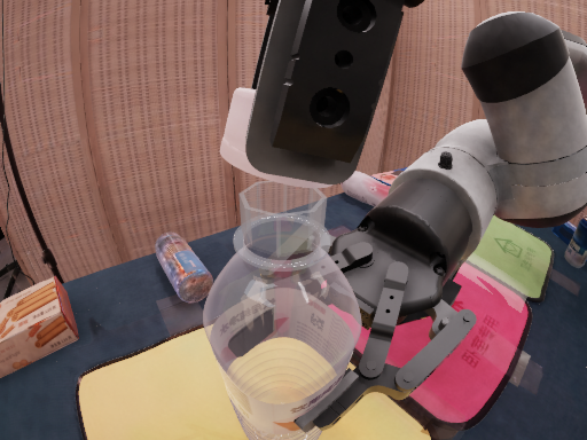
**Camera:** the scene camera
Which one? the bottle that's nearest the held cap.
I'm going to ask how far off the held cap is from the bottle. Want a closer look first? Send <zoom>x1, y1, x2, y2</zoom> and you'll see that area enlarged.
<zoom>190, 80, 400, 290</zoom>
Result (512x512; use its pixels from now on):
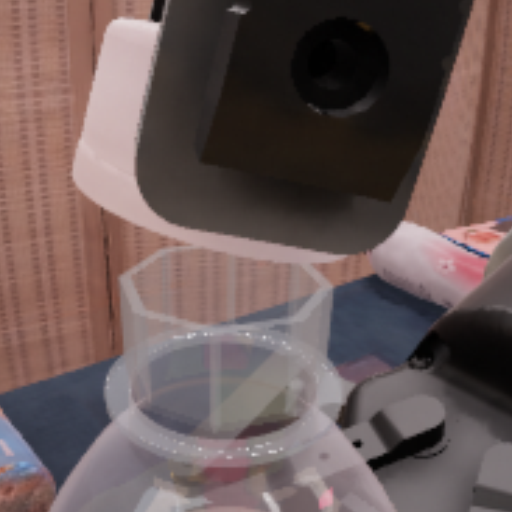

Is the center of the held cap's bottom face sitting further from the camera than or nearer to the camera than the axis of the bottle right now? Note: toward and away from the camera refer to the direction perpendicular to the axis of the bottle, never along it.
Nearer

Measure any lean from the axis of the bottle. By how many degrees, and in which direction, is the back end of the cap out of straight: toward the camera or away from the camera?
2°, away from the camera

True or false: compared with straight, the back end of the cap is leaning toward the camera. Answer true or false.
false

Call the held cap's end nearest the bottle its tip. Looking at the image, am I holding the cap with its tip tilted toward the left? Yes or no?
Yes
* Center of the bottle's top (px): (225, 280)
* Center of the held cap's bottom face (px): (215, 201)
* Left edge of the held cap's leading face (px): (74, 167)
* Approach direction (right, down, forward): [-0.03, 0.87, 0.50]
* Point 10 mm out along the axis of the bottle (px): (226, 202)
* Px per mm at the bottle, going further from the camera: 3.4
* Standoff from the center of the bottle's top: 11.6 mm
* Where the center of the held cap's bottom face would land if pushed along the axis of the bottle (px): (214, 295)
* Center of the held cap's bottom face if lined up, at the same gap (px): (227, 189)
